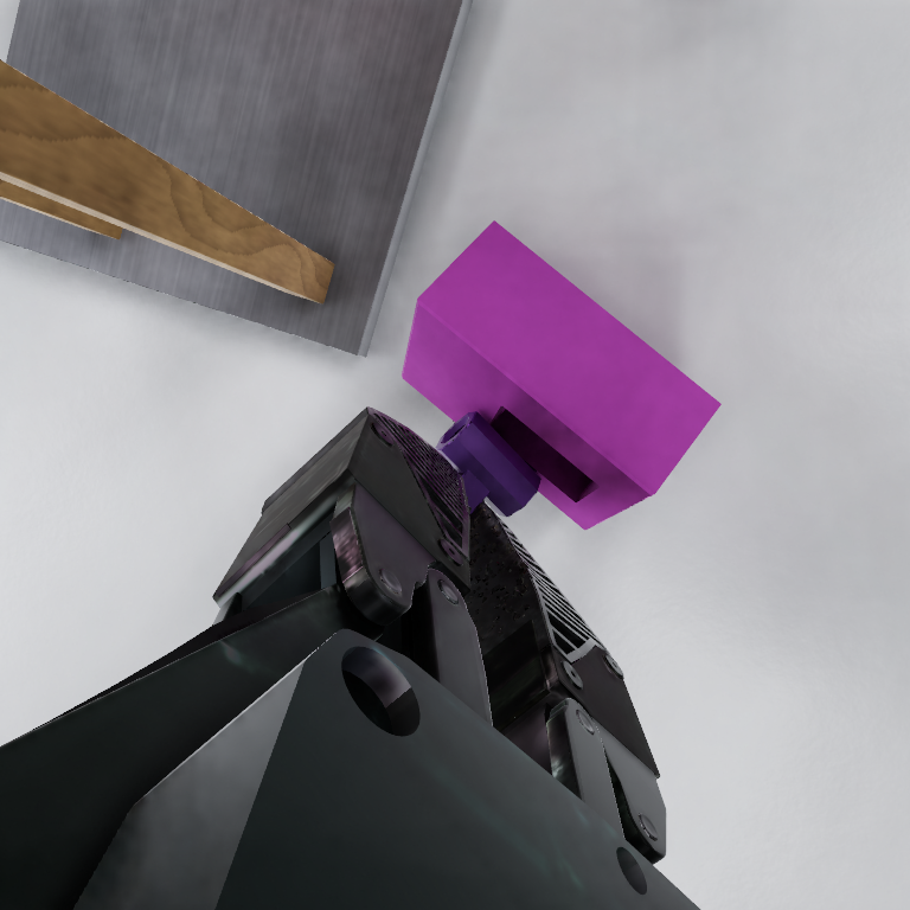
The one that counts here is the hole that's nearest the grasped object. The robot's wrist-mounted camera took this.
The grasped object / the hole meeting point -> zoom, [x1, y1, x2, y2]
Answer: [350, 310, 690, 650]
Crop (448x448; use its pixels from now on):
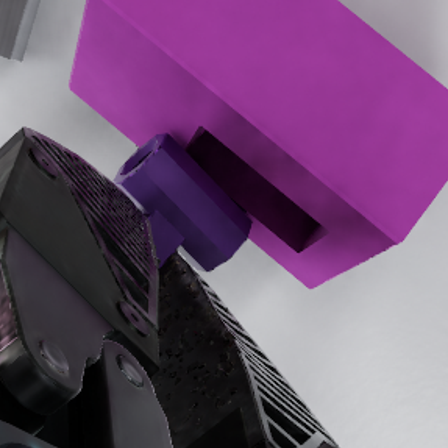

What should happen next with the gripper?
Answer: Swing the grasped object's rear end 2 degrees right and 5 degrees toward the camera, pivoting on its leading end. Twist it 18 degrees counterclockwise, as seen from its rear end. Move the grasped object 8.1 mm right and 7.3 mm toward the camera. Then slide it straight in.

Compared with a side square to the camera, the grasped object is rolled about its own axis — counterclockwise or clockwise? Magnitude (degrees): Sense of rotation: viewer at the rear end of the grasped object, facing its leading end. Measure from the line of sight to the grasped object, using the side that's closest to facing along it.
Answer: clockwise, 16 degrees

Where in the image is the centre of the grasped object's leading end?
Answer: (205, 178)

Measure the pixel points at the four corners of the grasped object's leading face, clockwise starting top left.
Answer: (154, 133), (169, 131), (256, 222), (238, 221)

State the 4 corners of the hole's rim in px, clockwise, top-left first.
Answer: (200, 124), (330, 232), (298, 253), (180, 155)

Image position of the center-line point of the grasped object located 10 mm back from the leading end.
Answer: (170, 216)

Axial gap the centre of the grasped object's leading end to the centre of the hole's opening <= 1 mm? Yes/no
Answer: yes

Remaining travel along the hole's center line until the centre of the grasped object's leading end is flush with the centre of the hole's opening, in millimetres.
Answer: 0.8 mm

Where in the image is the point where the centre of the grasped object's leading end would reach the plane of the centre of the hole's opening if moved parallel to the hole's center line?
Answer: (207, 175)

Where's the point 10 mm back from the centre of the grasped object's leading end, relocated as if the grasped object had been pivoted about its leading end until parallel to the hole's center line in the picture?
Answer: (172, 216)
